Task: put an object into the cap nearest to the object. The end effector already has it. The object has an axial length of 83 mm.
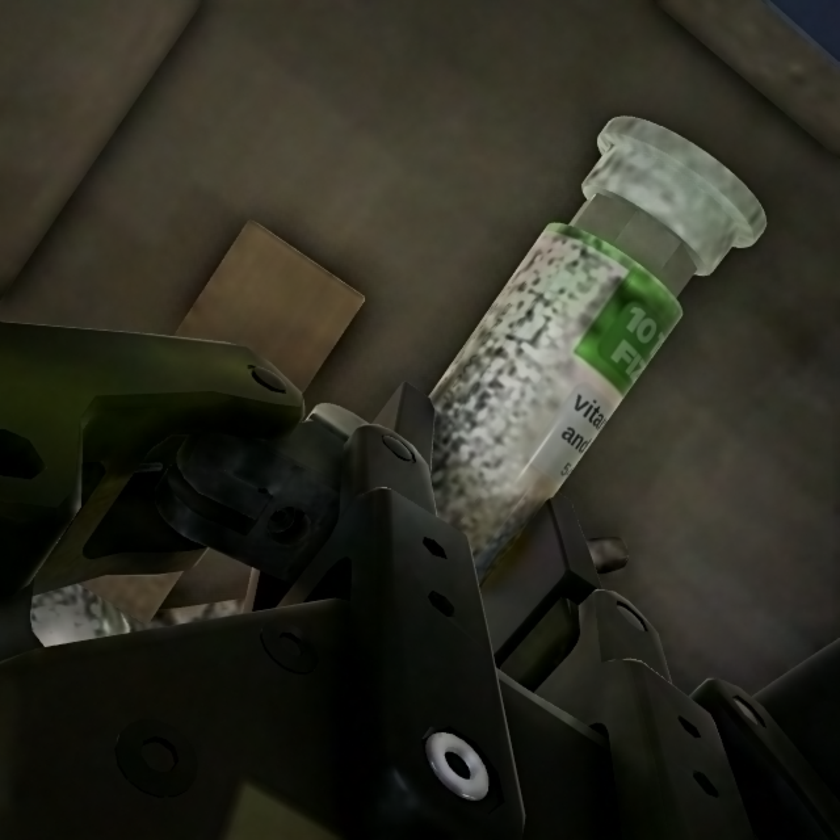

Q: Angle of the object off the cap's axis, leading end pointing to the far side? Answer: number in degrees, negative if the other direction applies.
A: 5
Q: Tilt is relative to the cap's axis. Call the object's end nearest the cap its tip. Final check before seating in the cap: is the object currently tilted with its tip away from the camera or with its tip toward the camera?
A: It is tilted with its tip 5° away from the camera.
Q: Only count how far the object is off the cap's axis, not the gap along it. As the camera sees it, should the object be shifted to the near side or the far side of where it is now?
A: the far side
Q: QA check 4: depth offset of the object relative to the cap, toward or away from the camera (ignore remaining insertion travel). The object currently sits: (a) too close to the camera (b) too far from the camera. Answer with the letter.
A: a
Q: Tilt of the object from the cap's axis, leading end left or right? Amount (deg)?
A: Left, 1°
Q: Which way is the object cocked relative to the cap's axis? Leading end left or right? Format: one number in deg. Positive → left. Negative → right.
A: 1
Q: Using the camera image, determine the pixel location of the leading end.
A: [639, 234]
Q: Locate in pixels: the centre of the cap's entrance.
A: [644, 230]
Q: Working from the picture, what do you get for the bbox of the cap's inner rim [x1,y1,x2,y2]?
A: [584, 184, 707, 273]
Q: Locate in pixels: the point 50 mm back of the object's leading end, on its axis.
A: [477, 459]
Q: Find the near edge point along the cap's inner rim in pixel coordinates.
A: [655, 216]
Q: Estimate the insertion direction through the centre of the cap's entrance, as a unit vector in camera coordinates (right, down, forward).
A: [0.59, -0.80, -0.12]
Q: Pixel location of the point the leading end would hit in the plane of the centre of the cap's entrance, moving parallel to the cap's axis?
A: [645, 227]
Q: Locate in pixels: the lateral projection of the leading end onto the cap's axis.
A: [639, 237]
